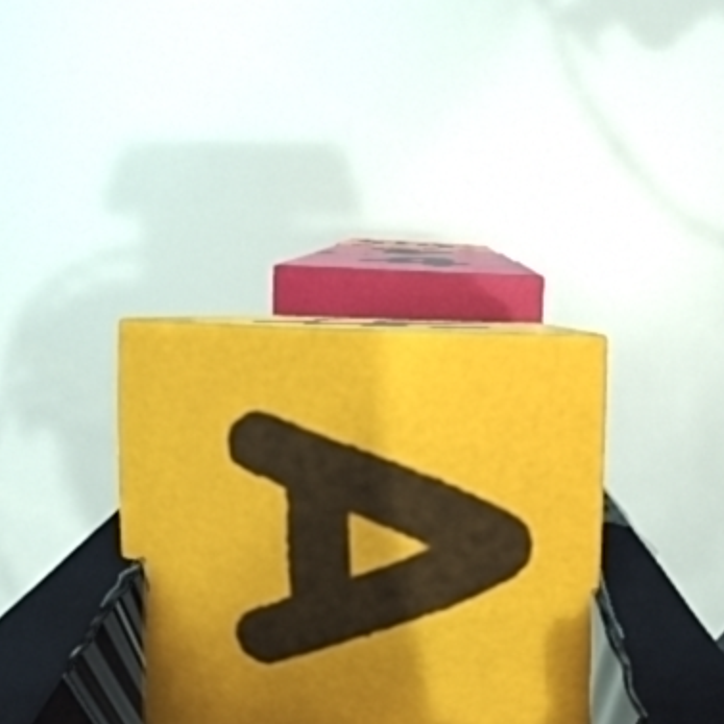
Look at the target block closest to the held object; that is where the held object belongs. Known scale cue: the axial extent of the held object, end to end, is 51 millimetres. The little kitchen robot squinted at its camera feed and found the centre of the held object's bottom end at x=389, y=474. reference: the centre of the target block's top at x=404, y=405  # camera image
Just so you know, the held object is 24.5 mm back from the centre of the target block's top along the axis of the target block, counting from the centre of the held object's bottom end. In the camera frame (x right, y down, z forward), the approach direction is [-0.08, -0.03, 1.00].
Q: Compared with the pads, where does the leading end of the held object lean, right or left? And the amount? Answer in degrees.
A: 0°
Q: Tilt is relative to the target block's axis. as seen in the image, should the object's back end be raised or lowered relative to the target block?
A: it should be lowered.
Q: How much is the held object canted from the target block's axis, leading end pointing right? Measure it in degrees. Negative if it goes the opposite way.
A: 1
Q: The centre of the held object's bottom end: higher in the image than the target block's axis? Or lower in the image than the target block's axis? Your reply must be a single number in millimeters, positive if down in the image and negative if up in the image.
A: 5.5
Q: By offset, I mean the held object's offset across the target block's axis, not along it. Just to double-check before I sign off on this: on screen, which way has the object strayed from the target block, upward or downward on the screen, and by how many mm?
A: Downward, 5.5 mm
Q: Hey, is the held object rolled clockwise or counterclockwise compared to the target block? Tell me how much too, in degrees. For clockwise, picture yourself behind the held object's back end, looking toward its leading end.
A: Counterclockwise, 1°
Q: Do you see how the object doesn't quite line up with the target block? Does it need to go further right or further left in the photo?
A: It needs to go further right.
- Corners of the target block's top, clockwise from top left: x=271, y=263, x=546, y=274, x=533, y=535, x=271, y=524
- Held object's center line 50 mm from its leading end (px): x=353, y=572
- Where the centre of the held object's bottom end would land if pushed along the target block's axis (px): x=397, y=434
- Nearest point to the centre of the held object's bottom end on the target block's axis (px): x=397, y=440
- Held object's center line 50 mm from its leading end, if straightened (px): x=364, y=621
